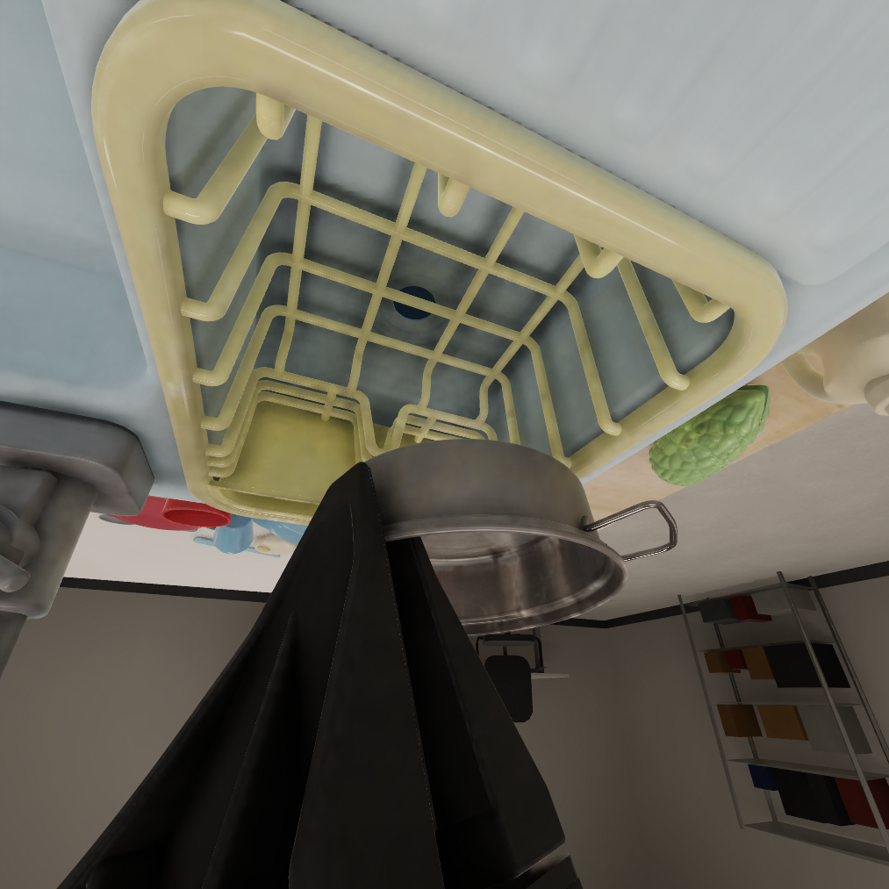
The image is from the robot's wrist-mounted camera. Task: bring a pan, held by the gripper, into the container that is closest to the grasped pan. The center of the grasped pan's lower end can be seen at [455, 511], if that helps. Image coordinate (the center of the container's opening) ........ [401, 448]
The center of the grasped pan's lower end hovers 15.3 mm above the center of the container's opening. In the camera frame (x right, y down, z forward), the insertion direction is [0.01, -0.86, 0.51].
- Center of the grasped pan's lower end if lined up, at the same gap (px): [398, 489]
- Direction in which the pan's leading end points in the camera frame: [-0.04, -0.80, 0.60]
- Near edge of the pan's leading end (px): [465, 434]
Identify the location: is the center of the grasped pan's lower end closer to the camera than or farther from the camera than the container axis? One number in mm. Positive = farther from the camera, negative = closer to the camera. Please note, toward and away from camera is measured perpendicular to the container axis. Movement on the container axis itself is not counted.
17
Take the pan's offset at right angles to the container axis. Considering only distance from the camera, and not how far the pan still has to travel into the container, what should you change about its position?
Move it closer to the camera
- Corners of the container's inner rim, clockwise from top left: [124, 22], [783, 330], [464, 545], [208, 508]
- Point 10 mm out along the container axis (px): [399, 475]
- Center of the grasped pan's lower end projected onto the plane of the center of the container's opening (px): [454, 473]
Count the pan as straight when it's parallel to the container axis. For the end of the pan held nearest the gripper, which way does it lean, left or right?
right
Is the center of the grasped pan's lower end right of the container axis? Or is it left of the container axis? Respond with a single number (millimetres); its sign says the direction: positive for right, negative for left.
19
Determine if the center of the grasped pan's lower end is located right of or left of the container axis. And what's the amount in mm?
19 mm right
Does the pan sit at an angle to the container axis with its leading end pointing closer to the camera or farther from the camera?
Farther
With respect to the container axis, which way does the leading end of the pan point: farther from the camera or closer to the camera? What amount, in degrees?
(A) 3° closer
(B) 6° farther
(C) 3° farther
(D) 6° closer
B
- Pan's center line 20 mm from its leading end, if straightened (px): [455, 567]
